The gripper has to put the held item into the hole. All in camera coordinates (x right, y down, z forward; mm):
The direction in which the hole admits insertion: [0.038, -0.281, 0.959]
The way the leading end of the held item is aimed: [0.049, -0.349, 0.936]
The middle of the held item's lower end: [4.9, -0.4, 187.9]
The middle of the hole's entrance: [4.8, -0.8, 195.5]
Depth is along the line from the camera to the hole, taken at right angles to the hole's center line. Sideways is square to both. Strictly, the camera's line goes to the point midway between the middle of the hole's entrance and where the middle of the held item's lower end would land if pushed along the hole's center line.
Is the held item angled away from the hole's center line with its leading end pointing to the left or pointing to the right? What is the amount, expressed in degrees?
right, 0.5°
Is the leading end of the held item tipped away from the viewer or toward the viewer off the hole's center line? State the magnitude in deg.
toward, 4.2°
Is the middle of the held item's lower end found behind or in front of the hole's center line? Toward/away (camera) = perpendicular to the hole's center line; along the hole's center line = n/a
in front
